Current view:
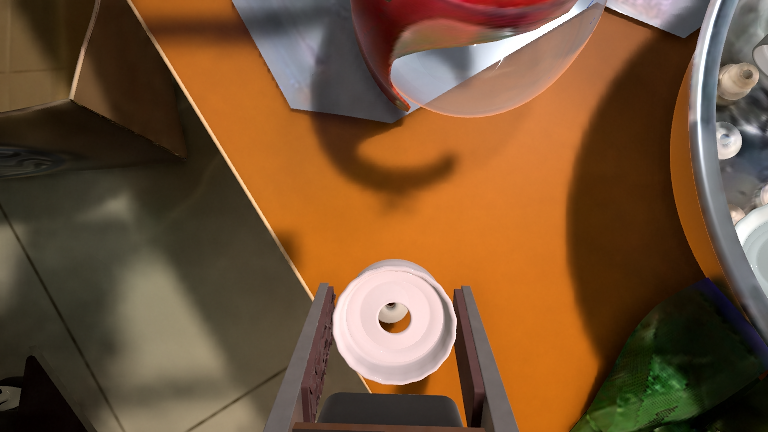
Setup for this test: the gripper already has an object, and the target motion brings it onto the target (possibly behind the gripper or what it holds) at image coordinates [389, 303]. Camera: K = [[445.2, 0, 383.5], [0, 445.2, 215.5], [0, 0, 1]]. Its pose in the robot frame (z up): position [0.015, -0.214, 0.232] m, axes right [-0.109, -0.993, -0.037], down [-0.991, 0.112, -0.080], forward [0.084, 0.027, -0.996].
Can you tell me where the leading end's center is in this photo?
[394, 306]

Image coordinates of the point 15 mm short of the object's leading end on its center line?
[394, 319]

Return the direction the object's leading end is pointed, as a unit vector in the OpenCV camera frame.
[0.04, -0.14, 0.99]

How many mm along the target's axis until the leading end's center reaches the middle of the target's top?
Hard to tell from nearly end-on: probably 0 to 12 mm. A look from the side would help.

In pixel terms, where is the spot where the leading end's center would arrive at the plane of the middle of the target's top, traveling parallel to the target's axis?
[394, 304]

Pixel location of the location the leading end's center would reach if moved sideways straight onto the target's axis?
[389, 305]

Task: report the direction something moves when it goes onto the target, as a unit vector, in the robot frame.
[0.00, 0.00, -1.00]

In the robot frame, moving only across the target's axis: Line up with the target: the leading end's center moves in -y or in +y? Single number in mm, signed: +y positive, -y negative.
2.2

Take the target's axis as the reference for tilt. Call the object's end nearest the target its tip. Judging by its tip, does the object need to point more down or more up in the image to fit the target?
down

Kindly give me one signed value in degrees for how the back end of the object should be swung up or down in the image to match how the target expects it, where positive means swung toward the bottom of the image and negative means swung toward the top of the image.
-13°

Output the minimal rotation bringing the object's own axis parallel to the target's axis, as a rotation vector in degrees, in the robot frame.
[1, 13, 0]
